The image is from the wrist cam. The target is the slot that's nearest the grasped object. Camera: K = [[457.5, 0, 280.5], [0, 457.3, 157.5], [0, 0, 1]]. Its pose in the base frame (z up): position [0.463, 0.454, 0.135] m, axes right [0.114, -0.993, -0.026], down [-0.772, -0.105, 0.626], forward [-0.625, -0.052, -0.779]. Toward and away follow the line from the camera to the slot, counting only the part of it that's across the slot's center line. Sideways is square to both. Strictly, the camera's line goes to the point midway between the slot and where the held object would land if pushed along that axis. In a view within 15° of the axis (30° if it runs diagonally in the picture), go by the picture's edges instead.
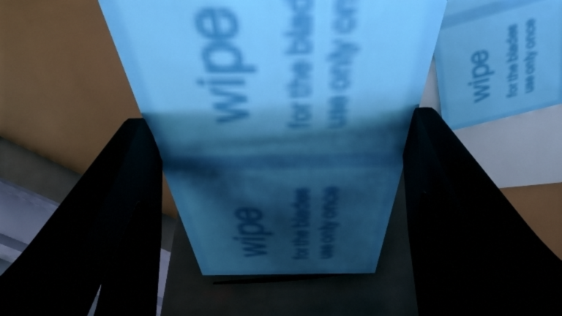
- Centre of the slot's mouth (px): (292, 278)
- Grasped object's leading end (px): (288, 273)
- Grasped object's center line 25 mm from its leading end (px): (285, 229)
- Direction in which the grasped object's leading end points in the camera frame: [0.04, 0.64, 0.77]
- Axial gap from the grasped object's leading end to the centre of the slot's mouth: 7.6 mm
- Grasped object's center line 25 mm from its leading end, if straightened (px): (269, 232)
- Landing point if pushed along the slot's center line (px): (293, 283)
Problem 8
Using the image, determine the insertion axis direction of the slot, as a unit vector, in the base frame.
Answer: [-0.93, -0.31, -0.22]
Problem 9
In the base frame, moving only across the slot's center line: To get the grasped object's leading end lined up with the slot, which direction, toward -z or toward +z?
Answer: -z
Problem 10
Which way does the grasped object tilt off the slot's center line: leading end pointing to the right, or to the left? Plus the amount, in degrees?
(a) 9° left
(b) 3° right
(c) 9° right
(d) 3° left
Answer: a
